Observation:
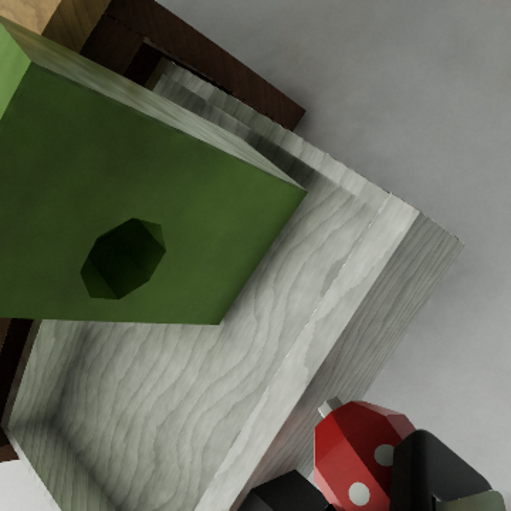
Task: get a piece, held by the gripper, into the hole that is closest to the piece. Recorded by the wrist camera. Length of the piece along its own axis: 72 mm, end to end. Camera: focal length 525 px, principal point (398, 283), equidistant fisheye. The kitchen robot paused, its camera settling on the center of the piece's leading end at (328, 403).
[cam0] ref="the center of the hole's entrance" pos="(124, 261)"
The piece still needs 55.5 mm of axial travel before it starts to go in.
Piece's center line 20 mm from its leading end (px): (381, 478)
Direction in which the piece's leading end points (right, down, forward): [-0.58, -0.68, 0.45]
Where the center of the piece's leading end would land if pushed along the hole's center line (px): (181, 254)
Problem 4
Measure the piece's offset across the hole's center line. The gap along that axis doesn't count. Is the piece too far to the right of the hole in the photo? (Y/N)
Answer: Y
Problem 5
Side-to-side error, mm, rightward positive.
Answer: 11.9 mm
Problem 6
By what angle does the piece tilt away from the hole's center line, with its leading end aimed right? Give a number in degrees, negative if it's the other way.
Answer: +11
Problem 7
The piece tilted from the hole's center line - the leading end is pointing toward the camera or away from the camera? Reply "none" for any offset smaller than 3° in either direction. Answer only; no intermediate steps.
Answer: Away
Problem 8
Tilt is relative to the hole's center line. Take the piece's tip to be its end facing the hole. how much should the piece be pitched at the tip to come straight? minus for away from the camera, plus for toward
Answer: +6°
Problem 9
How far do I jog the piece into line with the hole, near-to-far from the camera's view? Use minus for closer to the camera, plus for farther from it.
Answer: -13.4 mm
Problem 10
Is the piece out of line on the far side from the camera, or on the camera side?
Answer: On the far side from the camera, 13.4 mm.
